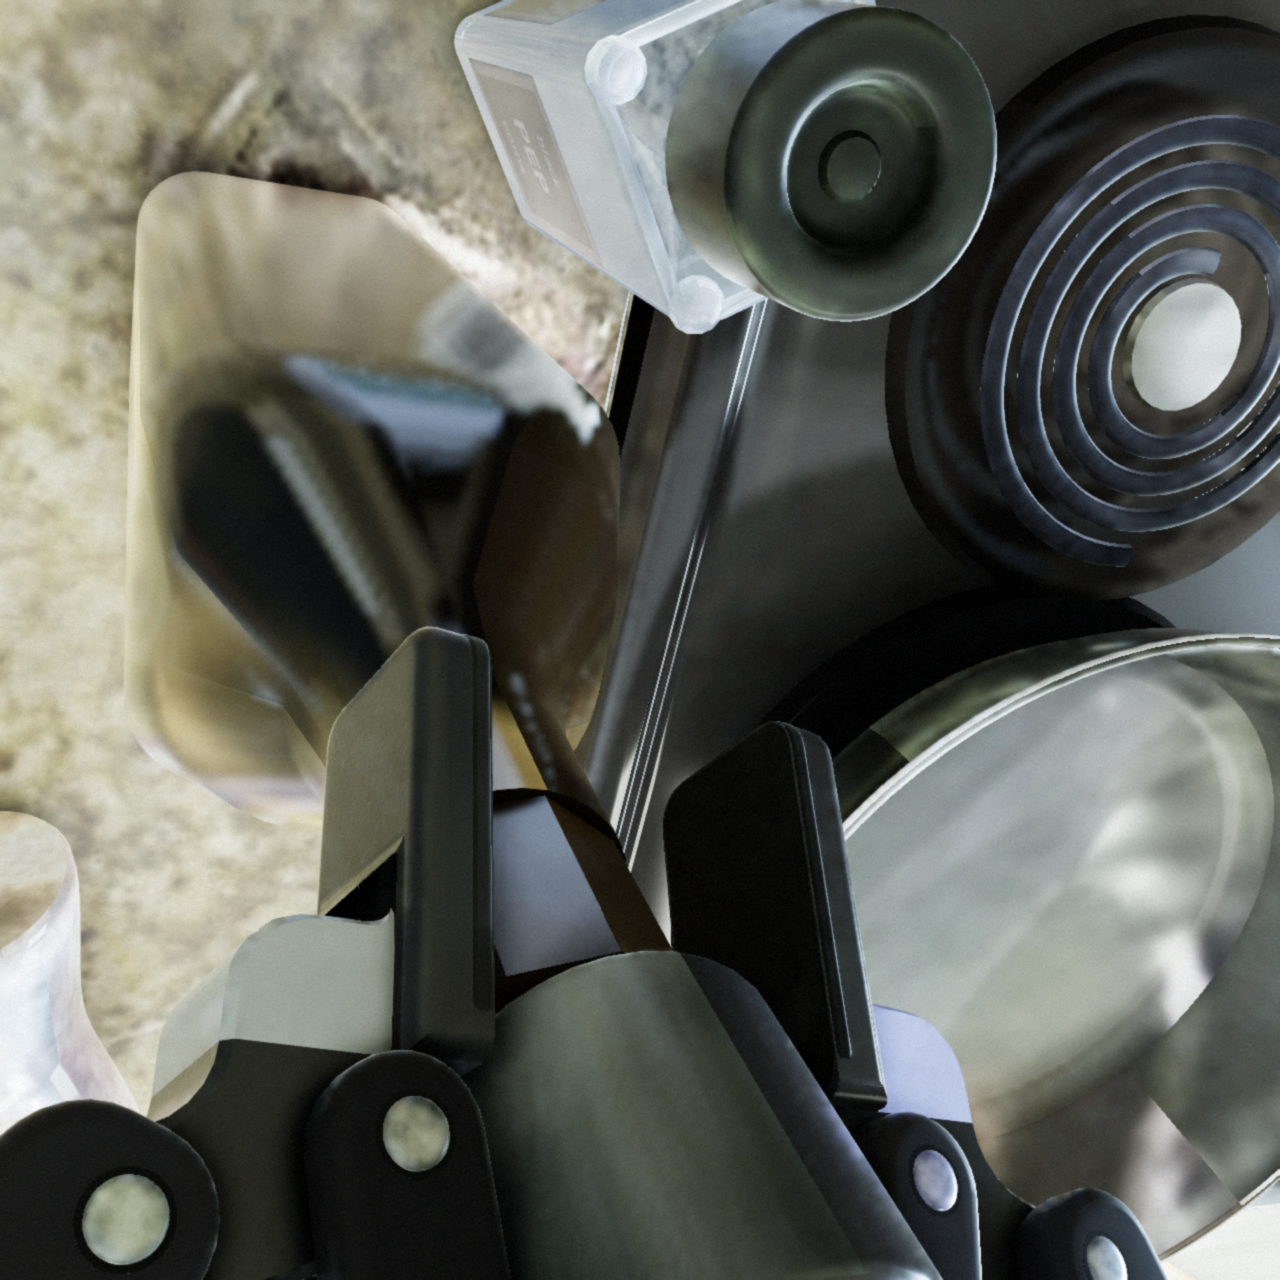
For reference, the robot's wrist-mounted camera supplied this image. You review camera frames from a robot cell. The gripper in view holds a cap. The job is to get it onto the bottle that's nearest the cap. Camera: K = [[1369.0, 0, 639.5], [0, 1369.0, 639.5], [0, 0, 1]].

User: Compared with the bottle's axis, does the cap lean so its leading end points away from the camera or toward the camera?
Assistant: toward
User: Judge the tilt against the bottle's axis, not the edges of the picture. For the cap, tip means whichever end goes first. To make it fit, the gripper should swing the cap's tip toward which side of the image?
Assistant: Right
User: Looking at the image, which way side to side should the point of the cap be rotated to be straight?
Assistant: Right
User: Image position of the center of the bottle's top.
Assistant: [568, 1072]
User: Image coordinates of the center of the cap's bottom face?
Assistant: [603, 1087]
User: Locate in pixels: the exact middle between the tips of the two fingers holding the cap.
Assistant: [582, 719]
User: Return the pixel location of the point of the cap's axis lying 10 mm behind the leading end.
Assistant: [645, 1179]
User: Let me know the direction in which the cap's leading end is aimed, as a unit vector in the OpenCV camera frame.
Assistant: [-0.35, -0.45, 0.82]
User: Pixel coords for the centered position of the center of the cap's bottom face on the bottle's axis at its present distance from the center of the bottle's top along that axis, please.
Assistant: [578, 1098]
